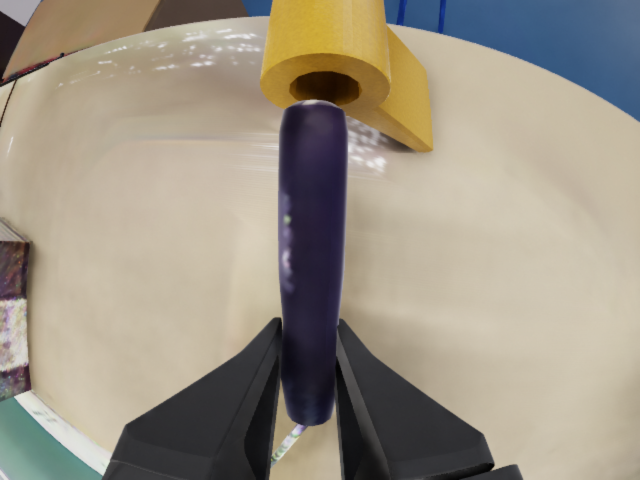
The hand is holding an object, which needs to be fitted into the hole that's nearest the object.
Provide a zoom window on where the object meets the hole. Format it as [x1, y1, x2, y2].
[160, 0, 510, 350]
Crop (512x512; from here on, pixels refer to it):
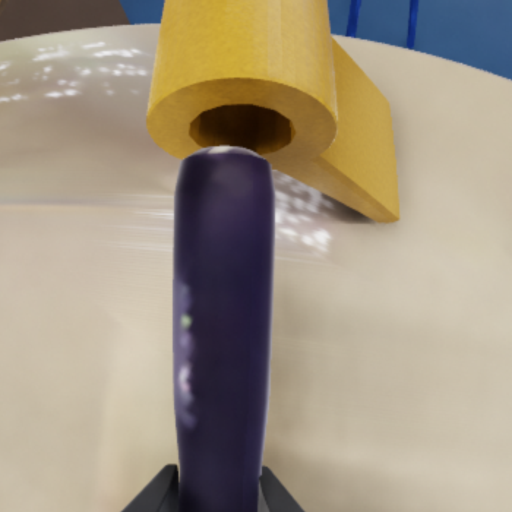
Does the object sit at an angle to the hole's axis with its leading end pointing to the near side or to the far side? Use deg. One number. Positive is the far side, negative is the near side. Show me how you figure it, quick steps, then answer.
If it were straight, the object would be seen about 62° from end-on
It's seen about 76° from end-on
Its back end leans 76 - 62 = 14° to the far side, so its leading end points to the near side
Answer: -14
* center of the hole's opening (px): (241, 132)
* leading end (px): (226, 153)
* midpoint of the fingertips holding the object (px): (216, 482)
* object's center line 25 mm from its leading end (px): (222, 264)
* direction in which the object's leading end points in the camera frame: [0.03, -0.98, -0.21]
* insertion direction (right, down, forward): [0.03, -1.00, 0.02]
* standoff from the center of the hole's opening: 6.6 mm
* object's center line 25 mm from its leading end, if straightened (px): (221, 261)
